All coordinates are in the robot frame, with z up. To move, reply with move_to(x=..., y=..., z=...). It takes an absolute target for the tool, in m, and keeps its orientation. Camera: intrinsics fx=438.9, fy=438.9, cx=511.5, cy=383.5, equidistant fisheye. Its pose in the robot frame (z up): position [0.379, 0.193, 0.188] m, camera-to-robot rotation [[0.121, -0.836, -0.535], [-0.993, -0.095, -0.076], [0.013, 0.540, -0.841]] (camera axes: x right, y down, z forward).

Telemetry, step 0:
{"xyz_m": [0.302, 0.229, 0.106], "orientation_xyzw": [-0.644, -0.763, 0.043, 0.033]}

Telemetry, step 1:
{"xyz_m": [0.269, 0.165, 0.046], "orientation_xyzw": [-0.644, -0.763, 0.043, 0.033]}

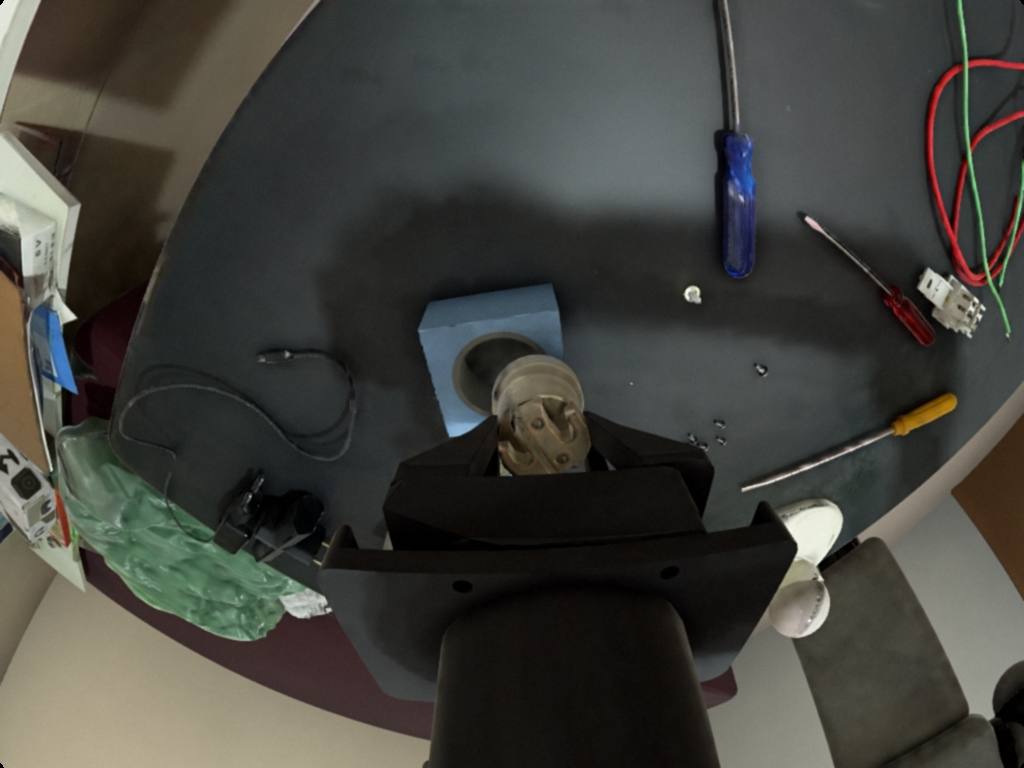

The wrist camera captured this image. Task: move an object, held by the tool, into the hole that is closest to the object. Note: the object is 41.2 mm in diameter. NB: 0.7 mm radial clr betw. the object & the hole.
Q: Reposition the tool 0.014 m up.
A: move_to(x=0.269, y=0.165, z=0.060)
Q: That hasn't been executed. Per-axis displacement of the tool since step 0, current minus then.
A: [-0.033, -0.064, -0.060]
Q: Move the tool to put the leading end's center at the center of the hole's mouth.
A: move_to(x=0.271, y=0.181, z=0.036)
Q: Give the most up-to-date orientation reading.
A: [-0.644, -0.763, 0.043, 0.033]
